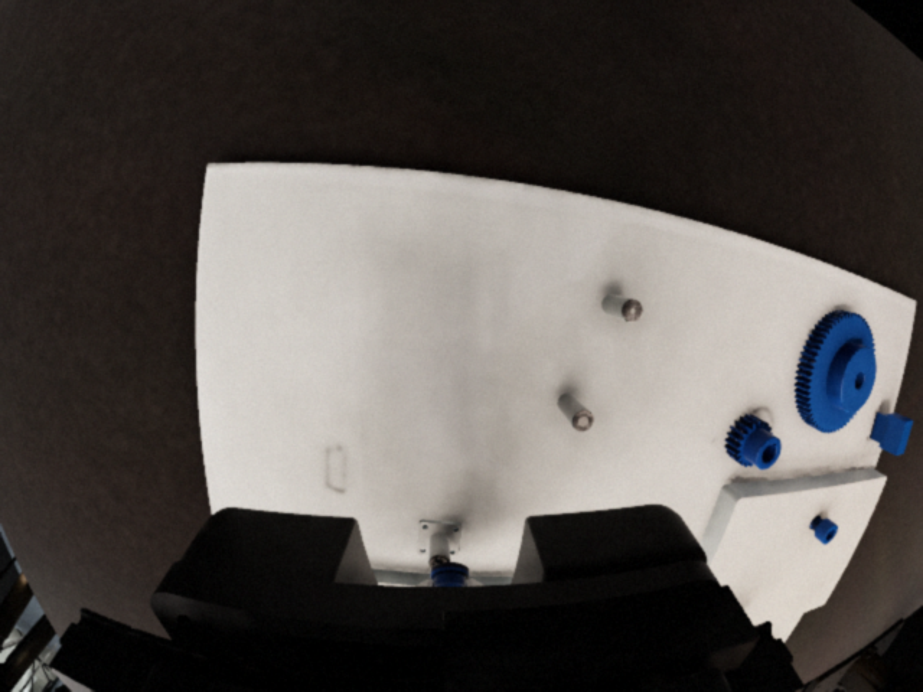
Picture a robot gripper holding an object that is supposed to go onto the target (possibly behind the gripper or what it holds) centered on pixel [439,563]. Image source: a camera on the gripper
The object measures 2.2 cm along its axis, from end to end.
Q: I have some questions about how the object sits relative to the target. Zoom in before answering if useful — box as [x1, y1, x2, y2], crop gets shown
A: [390, 480, 540, 630]
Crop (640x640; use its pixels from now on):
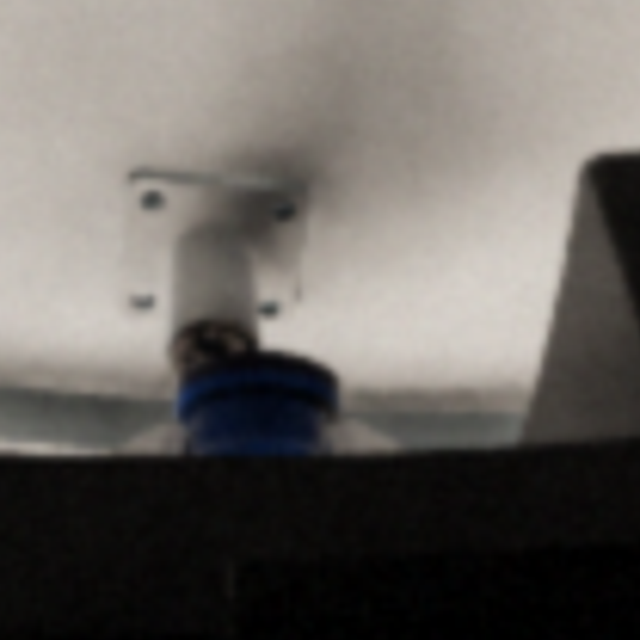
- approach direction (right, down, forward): [-0.06, -0.20, 0.98]
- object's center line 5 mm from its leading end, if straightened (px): [260, 419]
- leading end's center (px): [257, 382]
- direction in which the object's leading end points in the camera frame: [-0.03, -0.57, 0.82]
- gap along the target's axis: 3.6 mm

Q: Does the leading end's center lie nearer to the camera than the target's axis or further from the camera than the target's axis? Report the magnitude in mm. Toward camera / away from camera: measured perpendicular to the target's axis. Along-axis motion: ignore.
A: 0.2 mm further
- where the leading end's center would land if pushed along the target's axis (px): [256, 357]

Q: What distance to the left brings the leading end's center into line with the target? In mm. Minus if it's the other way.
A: 3.7

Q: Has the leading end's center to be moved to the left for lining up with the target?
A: yes
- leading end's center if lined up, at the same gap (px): [215, 382]
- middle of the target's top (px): [214, 357]

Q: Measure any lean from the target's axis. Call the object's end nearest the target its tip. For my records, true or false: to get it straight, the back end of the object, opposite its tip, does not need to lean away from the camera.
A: True

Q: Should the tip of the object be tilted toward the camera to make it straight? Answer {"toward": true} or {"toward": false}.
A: {"toward": false}
